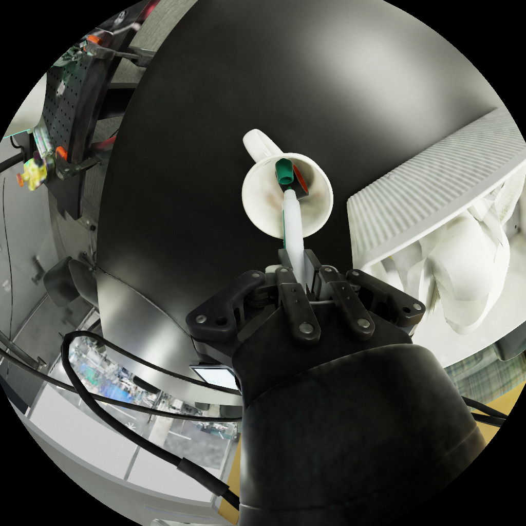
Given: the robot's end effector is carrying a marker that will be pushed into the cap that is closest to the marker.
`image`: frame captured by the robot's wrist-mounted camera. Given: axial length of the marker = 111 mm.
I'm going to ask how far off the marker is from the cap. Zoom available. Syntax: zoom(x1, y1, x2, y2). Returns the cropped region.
zoom(230, 150, 330, 250)
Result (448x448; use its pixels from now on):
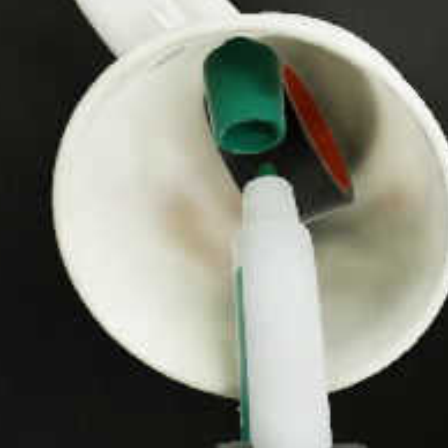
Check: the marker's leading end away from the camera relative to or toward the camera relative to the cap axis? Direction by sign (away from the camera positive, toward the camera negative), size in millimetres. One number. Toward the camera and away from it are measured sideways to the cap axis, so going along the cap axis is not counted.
+3
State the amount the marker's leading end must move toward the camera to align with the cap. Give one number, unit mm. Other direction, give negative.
+3
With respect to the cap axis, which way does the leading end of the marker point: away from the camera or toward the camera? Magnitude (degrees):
7 degrees away
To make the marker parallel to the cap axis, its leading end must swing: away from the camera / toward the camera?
toward
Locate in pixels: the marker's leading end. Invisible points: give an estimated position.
(265, 166)
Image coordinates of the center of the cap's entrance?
(249, 136)
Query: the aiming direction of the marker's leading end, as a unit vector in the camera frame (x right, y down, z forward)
[0.00, -0.95, 0.30]
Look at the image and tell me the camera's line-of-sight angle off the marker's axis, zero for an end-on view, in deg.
51
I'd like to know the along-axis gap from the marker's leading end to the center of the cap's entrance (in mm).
7
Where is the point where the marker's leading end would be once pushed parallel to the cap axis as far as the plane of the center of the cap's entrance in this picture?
(263, 143)
